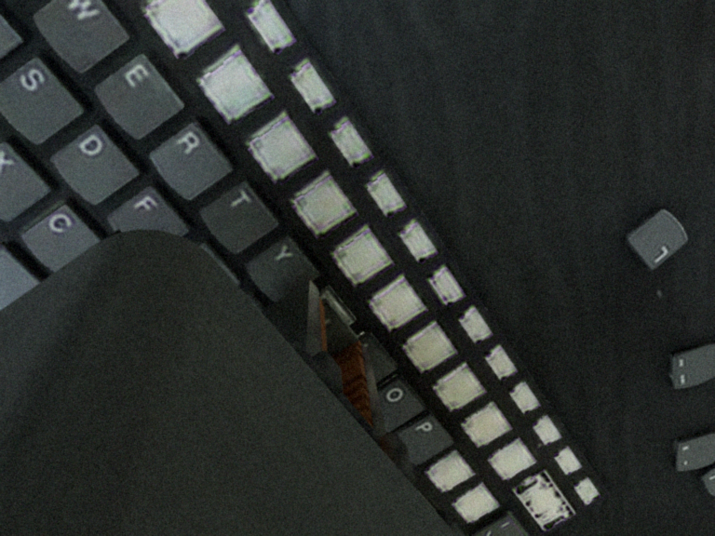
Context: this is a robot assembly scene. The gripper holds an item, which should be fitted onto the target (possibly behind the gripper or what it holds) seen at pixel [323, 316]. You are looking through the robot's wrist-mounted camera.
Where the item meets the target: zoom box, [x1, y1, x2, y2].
[210, 210, 390, 390]
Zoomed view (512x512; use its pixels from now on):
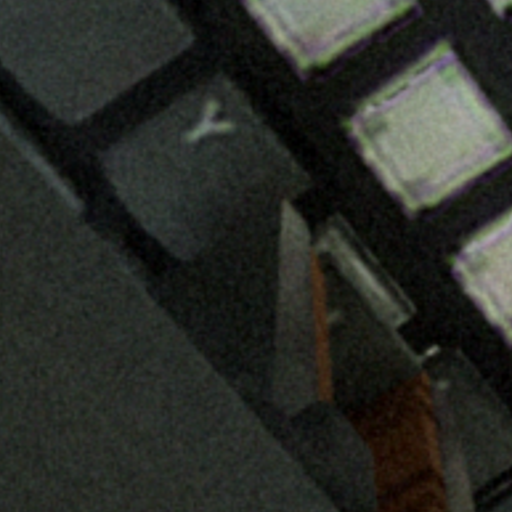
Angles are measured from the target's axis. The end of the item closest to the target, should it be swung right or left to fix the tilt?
It should be swung left.
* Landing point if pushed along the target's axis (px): [288, 277]
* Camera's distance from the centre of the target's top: 20.6 cm
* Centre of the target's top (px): [322, 303]
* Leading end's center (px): [308, 350]
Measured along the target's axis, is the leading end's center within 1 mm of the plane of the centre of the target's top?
No
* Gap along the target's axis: 1.37 cm
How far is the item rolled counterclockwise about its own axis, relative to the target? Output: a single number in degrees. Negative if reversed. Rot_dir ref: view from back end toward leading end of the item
+1
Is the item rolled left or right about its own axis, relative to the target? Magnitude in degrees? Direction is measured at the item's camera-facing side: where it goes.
Left, 1 deg
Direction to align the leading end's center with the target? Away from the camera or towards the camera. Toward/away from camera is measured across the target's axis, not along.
Away
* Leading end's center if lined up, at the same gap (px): [344, 377]
